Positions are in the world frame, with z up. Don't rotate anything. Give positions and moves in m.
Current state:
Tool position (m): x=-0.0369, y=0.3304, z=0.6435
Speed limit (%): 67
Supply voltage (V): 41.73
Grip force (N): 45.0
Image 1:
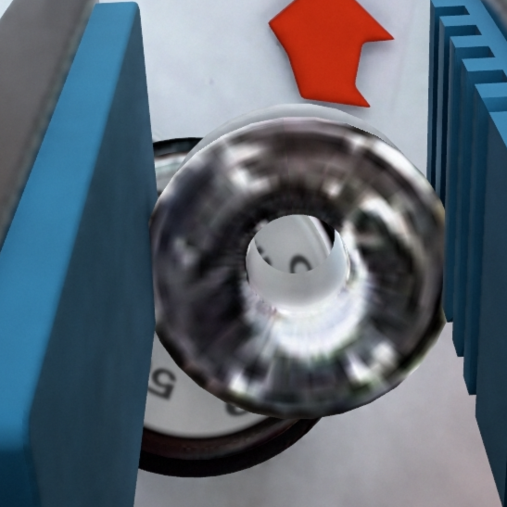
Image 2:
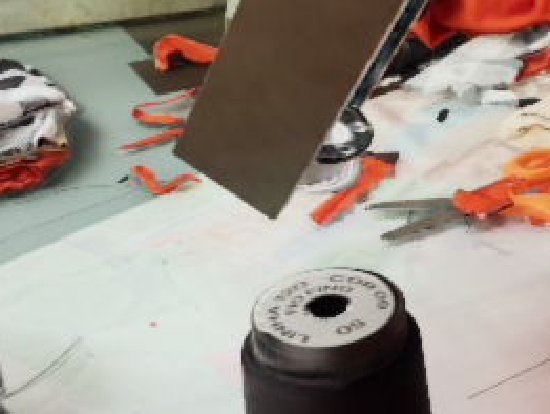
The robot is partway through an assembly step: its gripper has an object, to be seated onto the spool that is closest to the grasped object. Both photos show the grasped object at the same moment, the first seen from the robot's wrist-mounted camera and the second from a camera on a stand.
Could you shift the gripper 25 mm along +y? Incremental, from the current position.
x=0.0000, y=0.0250, z=0.0000
